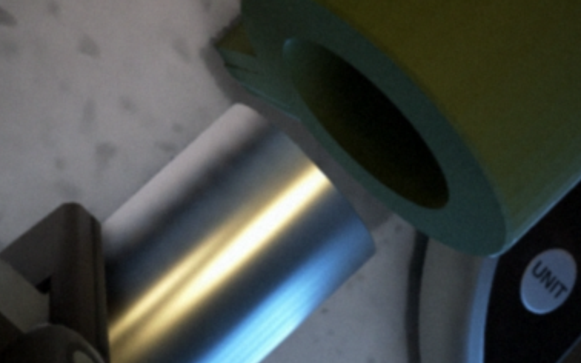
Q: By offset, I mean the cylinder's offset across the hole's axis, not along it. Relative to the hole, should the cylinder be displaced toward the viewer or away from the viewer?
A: Toward the viewer

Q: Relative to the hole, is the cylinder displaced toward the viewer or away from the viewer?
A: Away from the viewer
